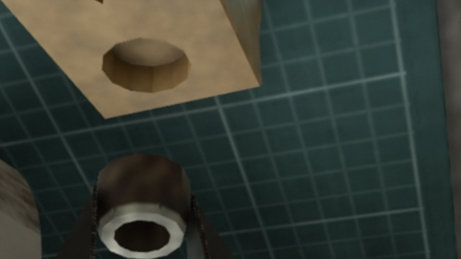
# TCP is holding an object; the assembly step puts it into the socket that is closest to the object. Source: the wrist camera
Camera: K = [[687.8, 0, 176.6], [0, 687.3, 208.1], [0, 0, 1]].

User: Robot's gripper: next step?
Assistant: Swing the object's back end 12.0° away from the camera, pivoting on its leading end. Move the object 2.9 mm away from the camera. Then push it straight in.

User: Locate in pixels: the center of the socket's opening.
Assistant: (146, 67)

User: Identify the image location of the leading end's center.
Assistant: (143, 184)

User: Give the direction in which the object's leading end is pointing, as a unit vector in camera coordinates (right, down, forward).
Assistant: [-0.01, -0.80, 0.60]

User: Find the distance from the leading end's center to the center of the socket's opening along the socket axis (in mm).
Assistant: 31.2

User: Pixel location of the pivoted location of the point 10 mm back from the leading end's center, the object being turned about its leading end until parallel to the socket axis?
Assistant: (142, 229)

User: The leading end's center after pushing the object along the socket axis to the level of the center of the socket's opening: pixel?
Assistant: (147, 59)
